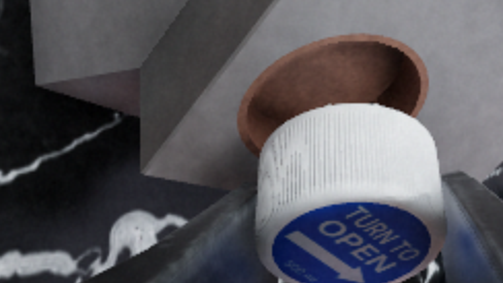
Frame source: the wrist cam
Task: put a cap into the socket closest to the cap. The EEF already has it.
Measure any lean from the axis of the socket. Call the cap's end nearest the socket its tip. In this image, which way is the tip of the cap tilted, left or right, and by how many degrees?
Right, 12 degrees
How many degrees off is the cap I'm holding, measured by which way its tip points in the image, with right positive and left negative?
12°
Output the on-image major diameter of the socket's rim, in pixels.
181
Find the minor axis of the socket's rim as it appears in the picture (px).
114
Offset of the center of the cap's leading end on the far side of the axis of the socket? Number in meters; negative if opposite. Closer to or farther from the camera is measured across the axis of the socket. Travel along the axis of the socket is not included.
0.0062
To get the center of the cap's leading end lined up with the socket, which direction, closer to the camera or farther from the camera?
Closer
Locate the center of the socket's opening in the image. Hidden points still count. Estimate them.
(336,106)
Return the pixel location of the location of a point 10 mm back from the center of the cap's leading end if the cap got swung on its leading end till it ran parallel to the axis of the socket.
(363,212)
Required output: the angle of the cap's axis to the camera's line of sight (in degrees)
54
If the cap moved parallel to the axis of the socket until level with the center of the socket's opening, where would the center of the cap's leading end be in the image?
(339,128)
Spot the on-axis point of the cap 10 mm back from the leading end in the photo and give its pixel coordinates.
(350,214)
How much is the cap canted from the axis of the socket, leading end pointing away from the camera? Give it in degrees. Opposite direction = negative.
2
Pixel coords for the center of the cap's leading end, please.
(348,160)
